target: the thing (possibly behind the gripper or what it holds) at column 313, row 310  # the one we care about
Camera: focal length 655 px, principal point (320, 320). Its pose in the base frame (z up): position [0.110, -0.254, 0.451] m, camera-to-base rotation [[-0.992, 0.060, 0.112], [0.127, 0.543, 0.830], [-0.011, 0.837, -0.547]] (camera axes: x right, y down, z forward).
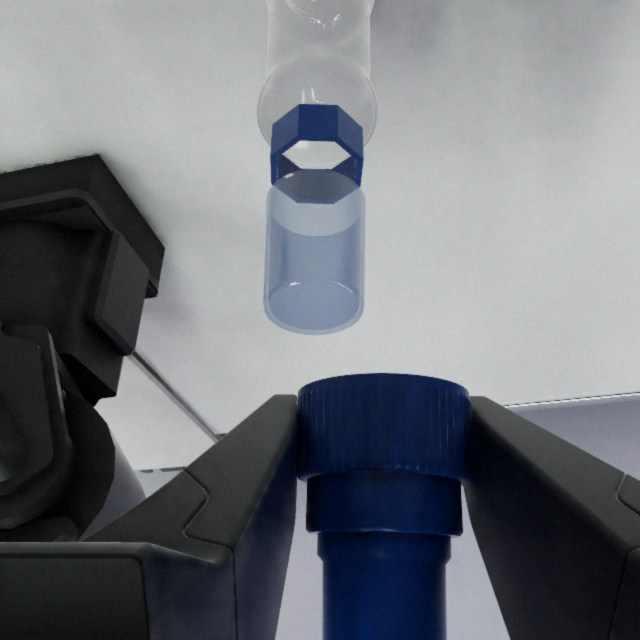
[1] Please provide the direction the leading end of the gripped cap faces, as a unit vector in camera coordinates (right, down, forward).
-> [0.03, -0.94, 0.35]
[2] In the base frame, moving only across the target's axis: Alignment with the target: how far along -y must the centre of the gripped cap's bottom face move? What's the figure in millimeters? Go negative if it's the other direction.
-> -10.7
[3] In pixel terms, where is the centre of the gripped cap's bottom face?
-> (382, 394)
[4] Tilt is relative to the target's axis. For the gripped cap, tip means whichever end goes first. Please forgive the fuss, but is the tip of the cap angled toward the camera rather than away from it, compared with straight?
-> Yes
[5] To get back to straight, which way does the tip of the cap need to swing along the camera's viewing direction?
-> Away from the camera
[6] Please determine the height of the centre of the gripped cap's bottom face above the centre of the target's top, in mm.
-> 24.9 mm
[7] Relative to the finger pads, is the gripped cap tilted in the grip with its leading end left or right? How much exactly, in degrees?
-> Right, 1.3°
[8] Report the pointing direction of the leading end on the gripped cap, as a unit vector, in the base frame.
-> [-0.04, -0.21, -0.98]
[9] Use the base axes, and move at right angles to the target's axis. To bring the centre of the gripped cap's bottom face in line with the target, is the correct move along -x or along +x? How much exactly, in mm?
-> +x, 13.3 mm
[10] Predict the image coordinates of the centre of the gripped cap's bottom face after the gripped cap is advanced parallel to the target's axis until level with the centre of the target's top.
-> (377, 273)
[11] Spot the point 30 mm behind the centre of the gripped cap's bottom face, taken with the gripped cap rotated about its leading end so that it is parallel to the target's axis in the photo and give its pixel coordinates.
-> (391, 588)
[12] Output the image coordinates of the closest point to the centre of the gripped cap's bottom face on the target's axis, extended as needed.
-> (311, 424)
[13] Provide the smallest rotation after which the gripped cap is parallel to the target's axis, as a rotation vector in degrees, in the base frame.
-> [12, -3, 0]
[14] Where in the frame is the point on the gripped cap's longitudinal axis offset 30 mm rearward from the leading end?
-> (383, 592)
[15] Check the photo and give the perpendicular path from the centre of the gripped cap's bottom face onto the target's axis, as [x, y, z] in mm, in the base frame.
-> [13.3, 10.7, 0.0]
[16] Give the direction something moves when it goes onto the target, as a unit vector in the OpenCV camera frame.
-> [0.01, -0.84, 0.55]
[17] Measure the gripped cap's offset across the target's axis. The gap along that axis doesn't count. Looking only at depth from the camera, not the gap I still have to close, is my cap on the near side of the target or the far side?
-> It's on the near side.
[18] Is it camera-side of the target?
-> Yes.
